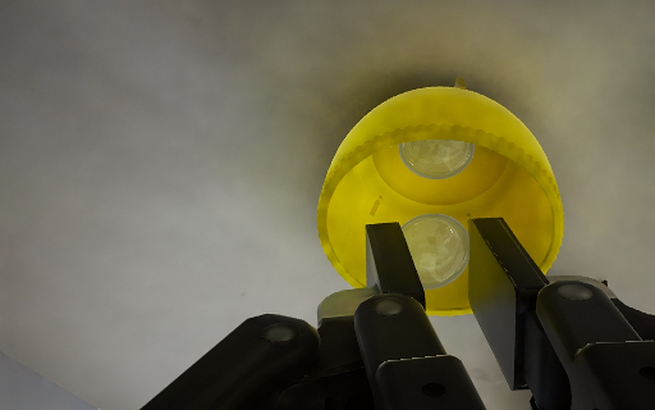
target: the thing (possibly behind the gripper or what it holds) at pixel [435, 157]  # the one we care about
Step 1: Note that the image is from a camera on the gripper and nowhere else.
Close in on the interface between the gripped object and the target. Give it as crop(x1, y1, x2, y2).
crop(350, 100, 550, 300)
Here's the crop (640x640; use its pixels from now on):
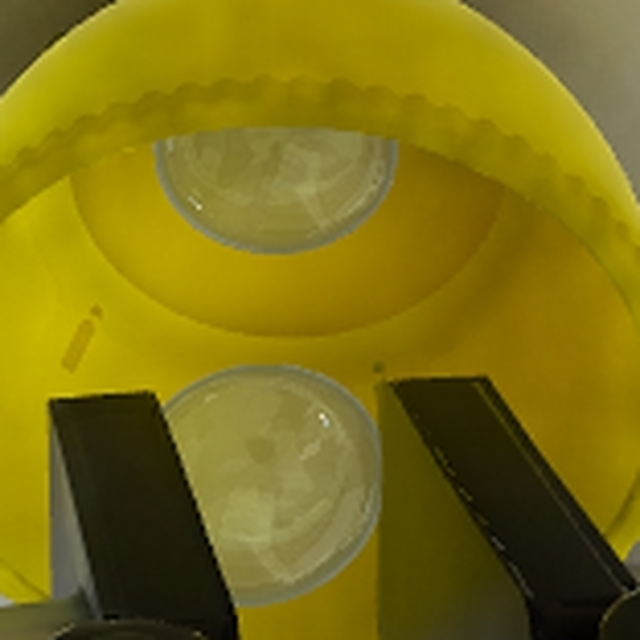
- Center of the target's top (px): (274, 185)
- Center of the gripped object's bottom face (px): (247, 465)
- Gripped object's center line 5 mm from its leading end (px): (260, 508)
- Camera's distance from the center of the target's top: 20.0 cm
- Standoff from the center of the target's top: 31 mm
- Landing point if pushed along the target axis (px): (258, 210)
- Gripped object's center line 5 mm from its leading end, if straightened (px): (245, 512)
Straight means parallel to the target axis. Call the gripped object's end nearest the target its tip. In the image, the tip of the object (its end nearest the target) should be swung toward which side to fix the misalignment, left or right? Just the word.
right
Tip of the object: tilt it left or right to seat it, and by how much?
Right by 12.1°
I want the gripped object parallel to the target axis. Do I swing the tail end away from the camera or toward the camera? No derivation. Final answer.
Away
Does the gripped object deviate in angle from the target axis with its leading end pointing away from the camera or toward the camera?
Away
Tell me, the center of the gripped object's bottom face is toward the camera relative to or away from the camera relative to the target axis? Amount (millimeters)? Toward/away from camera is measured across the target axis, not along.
Away, 3 mm
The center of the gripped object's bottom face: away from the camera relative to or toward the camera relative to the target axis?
Away
